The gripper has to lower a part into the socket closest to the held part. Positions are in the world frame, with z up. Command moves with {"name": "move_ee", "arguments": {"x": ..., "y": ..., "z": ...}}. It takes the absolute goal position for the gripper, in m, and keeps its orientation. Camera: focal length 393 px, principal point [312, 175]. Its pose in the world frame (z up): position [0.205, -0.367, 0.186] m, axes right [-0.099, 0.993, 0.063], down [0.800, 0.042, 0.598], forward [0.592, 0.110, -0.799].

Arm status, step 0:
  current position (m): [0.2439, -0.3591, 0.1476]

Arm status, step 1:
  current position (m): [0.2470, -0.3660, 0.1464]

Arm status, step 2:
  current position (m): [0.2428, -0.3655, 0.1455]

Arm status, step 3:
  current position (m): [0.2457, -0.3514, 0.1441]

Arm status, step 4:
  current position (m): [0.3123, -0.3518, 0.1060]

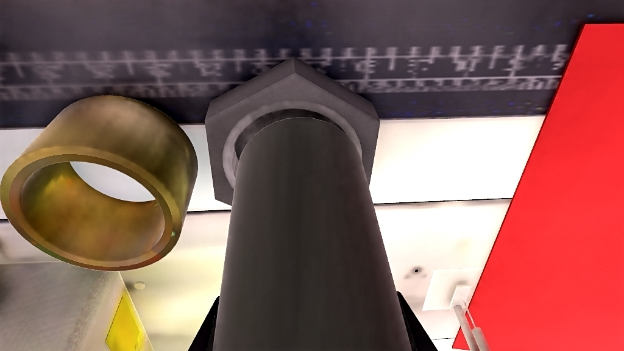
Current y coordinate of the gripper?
-0.3518 m
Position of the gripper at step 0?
[0.2439, -0.3591, 0.1476]
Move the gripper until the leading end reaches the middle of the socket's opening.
{"name": "move_ee", "arguments": {"x": 0.3120, "y": -0.3552, "z": 0.0988}}
